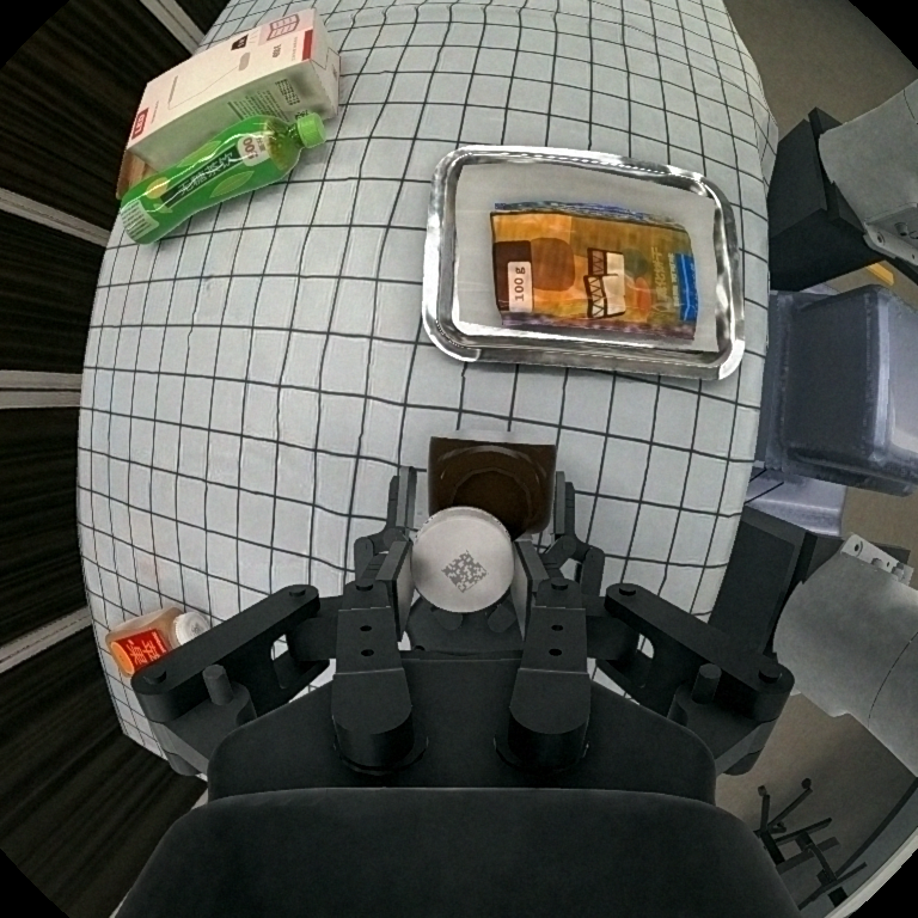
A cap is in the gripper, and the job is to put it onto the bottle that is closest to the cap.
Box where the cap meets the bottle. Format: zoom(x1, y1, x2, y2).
zoom(320, 390, 570, 640)
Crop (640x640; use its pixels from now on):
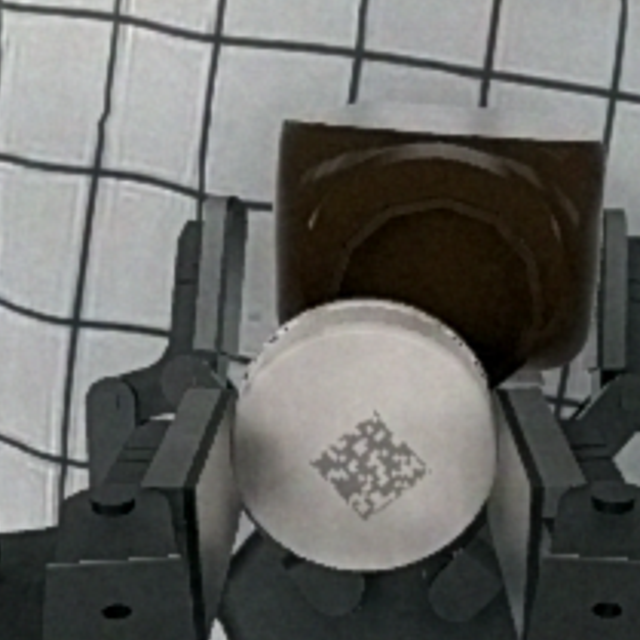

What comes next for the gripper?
Swing the cap's back end 3 degrees left, pivoting on its leading end. Move the cap 8.5 mm right and 17.9 mm to the near side. Then push it straight on.

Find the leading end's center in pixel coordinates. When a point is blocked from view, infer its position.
(364, 423)

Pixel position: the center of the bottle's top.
(435, 306)

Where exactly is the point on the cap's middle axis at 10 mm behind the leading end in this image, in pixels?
(364, 447)

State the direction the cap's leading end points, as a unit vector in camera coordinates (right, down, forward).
[0.02, -0.12, 0.99]

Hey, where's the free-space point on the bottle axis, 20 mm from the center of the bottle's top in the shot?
(435, 340)

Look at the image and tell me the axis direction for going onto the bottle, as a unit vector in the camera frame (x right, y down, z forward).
[0.07, -0.10, 0.99]

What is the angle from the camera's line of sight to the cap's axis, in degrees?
20 degrees

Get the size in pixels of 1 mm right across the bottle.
6.6

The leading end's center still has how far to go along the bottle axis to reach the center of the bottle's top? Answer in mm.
Can't tell exactly from nearly end-on: roughly 2 to 19 mm. A side view would help.

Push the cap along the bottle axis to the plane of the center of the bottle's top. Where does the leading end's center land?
(367, 411)

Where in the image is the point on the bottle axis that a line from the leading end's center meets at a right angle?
(435, 315)
